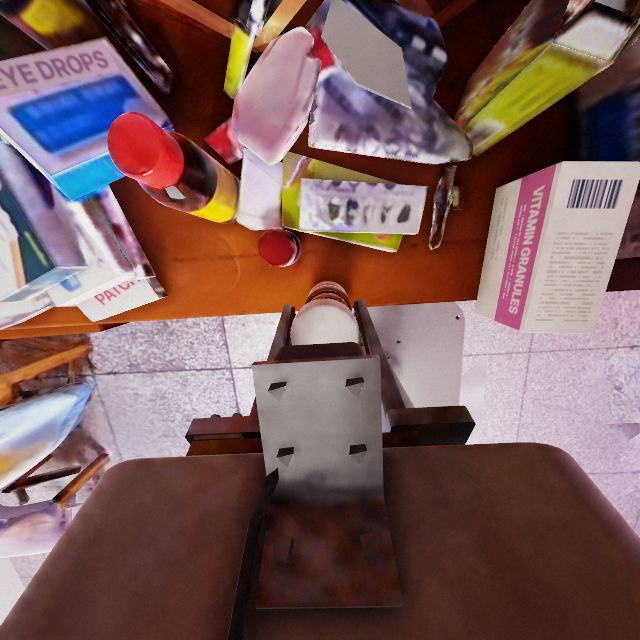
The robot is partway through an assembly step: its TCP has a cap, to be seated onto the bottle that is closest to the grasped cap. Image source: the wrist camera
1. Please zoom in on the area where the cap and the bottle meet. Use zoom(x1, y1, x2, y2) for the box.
zoom(260, 270, 370, 380)
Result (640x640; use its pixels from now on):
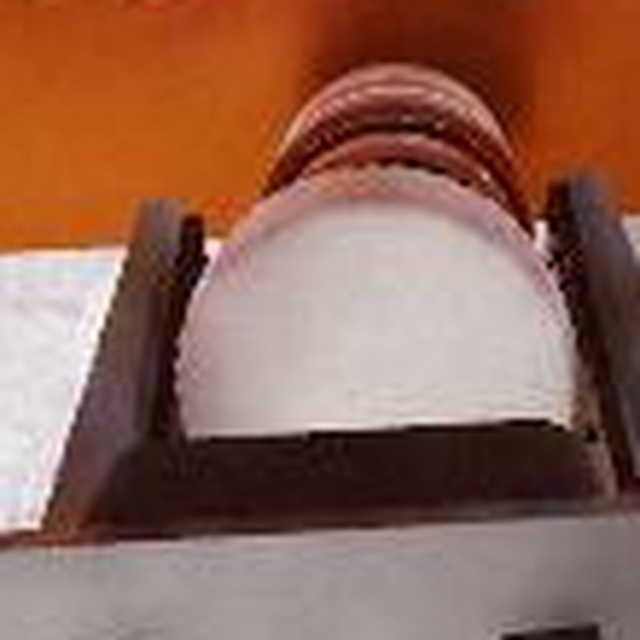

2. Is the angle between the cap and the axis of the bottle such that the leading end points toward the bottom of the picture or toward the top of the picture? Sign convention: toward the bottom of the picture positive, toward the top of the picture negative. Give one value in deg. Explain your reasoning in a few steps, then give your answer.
Leading end at (377, 348)
10 mm back along its center line: (376, 388)
If it were straight, that would be at (376, 380)
The difference has a component of 8.4 px toward the bottom of the picture
At about 10.5 px/mm, that's 8.4 / 10.5 = 0.8 mm
Its back end leans asin(0.8 / 10) = 5° that way, so its leading end points toward the top of the picture
=> -5

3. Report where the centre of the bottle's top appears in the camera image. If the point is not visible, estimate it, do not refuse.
(394, 275)

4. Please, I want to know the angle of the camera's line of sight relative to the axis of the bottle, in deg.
14 degrees

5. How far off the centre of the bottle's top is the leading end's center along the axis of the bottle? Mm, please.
Hard to tell from nearly end-on: roughly 20 to 38 mm. A look from the side would settle it.

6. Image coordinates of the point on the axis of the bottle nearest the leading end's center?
(394, 347)

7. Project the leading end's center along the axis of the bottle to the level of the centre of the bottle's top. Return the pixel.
(380, 276)
